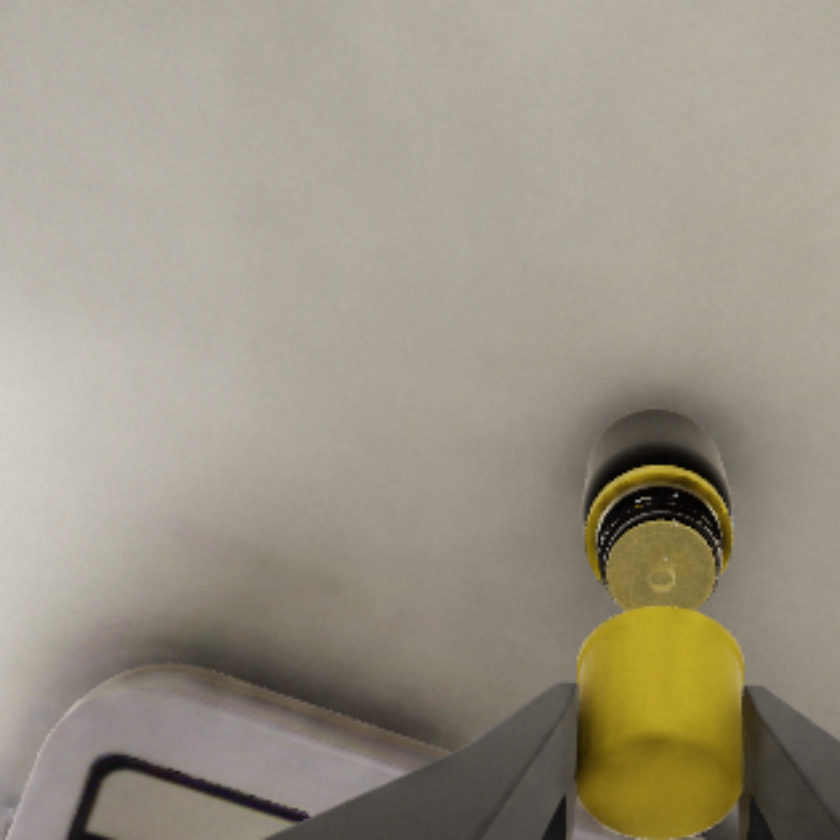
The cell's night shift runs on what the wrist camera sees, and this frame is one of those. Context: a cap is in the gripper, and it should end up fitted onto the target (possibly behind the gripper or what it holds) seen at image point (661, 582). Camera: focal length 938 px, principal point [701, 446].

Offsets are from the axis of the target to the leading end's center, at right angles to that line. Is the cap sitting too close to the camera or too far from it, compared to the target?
Too far
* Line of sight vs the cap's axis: 44°
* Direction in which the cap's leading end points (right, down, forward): [-0.03, -0.51, 0.86]

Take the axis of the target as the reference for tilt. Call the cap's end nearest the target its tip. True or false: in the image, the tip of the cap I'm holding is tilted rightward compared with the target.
True

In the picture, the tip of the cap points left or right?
right
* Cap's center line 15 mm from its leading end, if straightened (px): [663, 736]

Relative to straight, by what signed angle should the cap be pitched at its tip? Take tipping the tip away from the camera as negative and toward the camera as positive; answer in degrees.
-14°
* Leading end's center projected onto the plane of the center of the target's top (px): [658, 630]
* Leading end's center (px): [660, 669]
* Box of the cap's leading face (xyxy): [577, 605, 744, 728]
